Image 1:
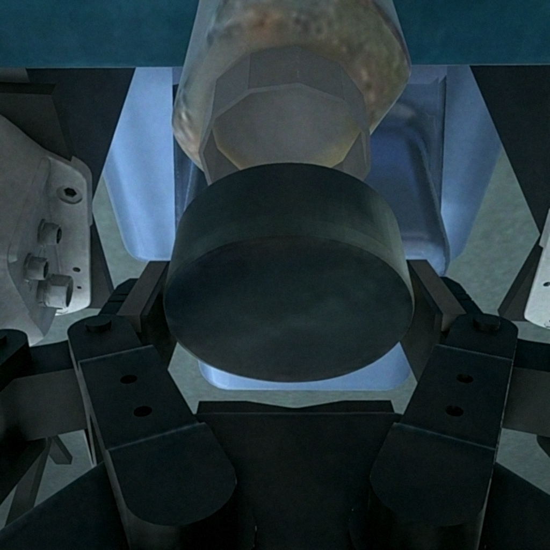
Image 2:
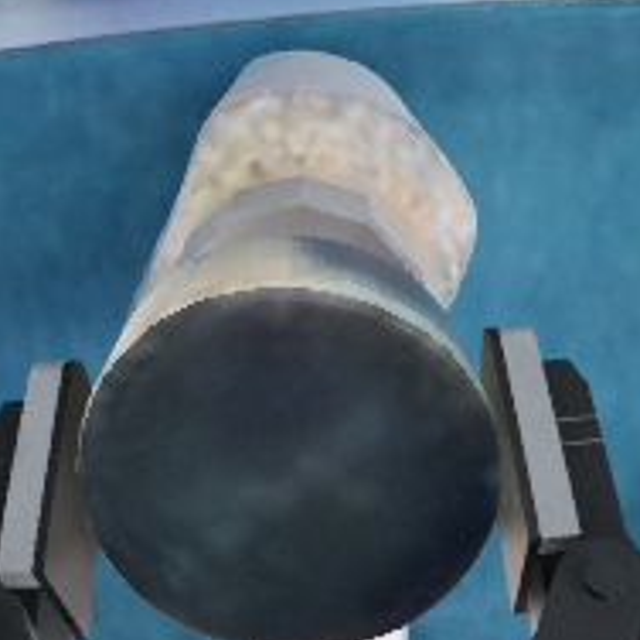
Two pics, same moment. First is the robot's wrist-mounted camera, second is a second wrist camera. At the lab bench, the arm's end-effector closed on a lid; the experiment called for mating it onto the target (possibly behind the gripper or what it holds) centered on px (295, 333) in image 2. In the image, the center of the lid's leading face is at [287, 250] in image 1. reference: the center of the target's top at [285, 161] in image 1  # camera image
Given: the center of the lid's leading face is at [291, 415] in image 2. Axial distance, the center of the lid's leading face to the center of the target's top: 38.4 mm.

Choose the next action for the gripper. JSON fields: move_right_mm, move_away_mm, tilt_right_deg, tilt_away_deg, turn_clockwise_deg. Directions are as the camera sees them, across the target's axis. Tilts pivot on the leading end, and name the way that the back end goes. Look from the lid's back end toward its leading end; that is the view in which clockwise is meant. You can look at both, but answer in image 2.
{"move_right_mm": 0.4, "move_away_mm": 0.5, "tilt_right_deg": 0, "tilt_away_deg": 0, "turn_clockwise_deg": 0}
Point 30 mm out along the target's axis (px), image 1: [286, 227]
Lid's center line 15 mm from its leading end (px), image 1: [288, 293]
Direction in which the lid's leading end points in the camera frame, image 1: [0.00, -0.76, 0.65]
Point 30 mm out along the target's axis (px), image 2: [294, 396]
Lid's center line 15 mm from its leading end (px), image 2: [289, 459]
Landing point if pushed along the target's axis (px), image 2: [293, 330]
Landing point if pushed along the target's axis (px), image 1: [287, 162]
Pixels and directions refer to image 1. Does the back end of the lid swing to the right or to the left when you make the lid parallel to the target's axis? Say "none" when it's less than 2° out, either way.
none
